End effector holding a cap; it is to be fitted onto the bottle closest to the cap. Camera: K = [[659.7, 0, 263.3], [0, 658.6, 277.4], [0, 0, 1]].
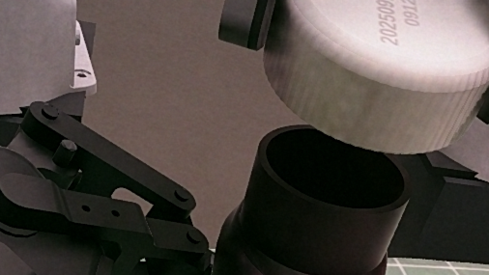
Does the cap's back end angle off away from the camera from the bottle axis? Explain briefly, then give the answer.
Bottom at (369, 79)
10 mm back along its center line: (387, 32)
If it were straight, that would be at (388, 27)
The difference has a component of 3.6 px toward the camera
At about 1.77 px/mm, that's 3.6 / 1.77 = 2.0 mm
Its back end leans asin(2.0 / 10) = 12° that way, so its bottom points away from the camera
Final answer: no
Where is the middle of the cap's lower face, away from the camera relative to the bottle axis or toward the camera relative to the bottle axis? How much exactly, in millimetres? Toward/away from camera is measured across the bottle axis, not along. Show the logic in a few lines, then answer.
Bottom at (369, 79), bottle at (336, 165)
Gap along the axis ≈ 22.3 mm
Pushed straight on, it lands at (334, 177)
Its miss has a component of 11.8 px toward the camera
Scale that way ≈ 2.3 px/mm
Offset = 11.8 / 2.3 = 5.1 mm
Final answer: toward, 5.1 mm
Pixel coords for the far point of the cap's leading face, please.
(388, 25)
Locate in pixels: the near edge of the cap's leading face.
(345, 144)
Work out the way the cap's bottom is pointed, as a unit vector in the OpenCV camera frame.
[-0.20, 0.59, 0.78]
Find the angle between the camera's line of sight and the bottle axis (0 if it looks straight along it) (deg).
62°
